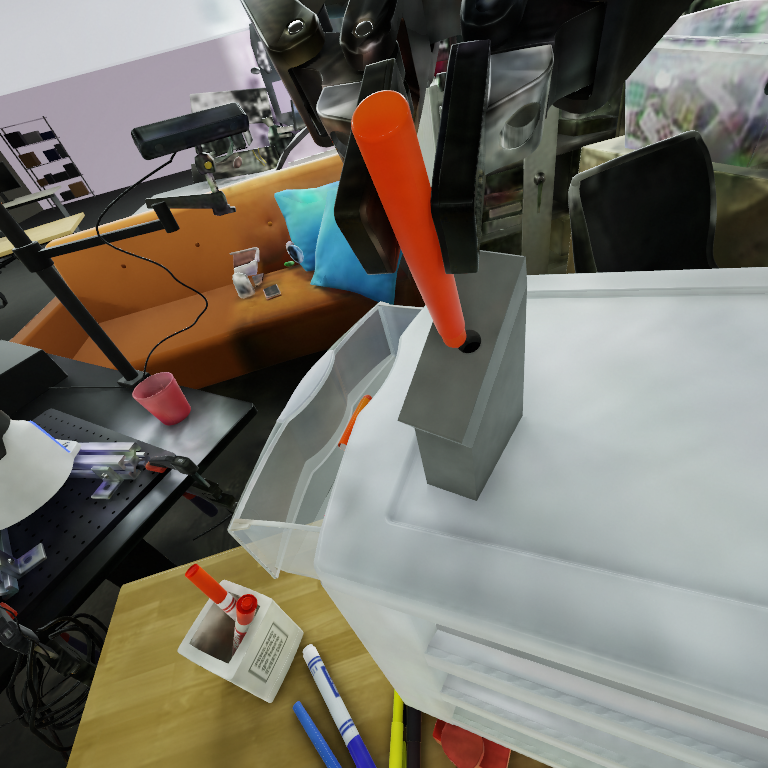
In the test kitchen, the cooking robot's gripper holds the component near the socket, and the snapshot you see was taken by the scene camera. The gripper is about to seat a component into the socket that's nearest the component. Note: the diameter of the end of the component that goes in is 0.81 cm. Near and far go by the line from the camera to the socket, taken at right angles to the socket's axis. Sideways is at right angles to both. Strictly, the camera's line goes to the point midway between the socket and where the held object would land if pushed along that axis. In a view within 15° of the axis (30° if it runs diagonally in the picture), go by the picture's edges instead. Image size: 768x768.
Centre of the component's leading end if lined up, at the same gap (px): (467, 340)
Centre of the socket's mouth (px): (468, 341)
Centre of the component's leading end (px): (457, 345)
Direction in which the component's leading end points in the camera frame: [0.29, 0.23, 0.93]
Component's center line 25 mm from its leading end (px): (448, 319)
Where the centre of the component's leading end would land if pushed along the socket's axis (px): (458, 346)
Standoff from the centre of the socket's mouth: 1.2 mm

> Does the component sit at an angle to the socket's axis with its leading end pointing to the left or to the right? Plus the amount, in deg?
Left, 4°

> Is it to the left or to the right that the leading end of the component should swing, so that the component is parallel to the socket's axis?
Right
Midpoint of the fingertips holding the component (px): (416, 239)

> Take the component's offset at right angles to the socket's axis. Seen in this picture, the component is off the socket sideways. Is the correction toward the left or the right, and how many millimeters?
Toward the right, 4.2 mm

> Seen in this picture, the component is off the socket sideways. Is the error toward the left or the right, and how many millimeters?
Toward the left, 4.2 mm
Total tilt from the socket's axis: 4°
